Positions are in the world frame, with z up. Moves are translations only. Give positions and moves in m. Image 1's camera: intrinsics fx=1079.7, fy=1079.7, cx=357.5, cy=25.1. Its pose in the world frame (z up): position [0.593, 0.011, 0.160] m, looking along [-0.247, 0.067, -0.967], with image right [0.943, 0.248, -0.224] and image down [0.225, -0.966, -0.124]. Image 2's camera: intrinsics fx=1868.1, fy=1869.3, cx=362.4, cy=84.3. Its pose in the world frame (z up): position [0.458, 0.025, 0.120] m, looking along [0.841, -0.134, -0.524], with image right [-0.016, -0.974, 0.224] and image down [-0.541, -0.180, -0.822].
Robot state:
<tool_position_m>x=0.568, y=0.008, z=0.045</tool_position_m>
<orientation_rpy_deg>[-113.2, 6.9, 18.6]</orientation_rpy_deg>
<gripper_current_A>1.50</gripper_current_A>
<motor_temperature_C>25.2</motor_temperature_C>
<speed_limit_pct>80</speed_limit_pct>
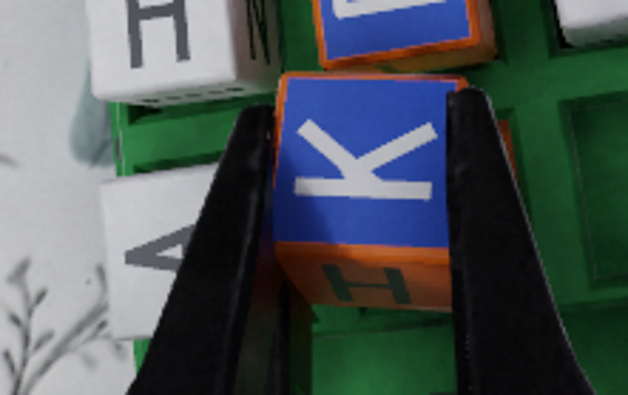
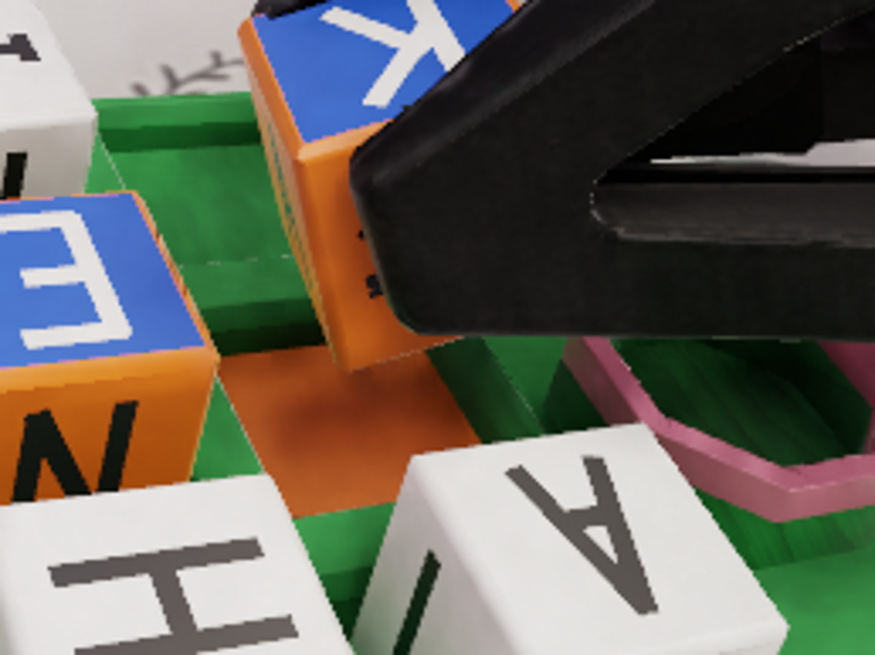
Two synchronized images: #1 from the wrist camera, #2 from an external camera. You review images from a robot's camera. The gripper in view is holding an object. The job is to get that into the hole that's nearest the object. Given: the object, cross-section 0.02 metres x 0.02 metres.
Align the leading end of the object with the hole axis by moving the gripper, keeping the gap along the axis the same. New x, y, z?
x=0.571, y=0.010, z=0.045
